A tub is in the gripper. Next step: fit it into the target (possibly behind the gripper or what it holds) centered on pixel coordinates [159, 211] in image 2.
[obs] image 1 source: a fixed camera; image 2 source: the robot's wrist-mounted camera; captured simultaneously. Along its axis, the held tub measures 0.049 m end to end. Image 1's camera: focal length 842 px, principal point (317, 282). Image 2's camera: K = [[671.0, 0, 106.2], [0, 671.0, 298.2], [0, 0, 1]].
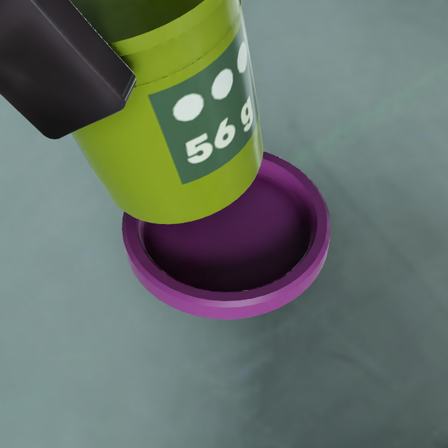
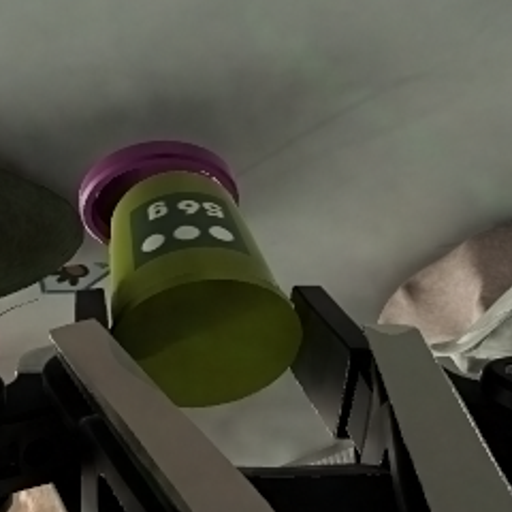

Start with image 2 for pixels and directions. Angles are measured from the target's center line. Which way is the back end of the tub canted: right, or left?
It's canted right.

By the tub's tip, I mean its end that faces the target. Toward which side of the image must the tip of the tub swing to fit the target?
Right

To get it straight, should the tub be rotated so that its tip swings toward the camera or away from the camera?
Toward the camera

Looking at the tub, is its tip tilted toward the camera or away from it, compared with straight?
away

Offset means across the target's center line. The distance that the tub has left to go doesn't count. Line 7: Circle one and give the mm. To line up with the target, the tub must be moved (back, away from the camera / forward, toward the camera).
Back, away from the camera, 10 mm

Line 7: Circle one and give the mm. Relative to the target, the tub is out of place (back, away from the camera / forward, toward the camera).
Forward, toward the camera, 10 mm

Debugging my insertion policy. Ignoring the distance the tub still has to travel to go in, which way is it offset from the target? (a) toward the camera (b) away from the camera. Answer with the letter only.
a

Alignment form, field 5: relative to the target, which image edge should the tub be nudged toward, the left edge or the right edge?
Left edge

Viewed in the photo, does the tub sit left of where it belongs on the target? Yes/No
No
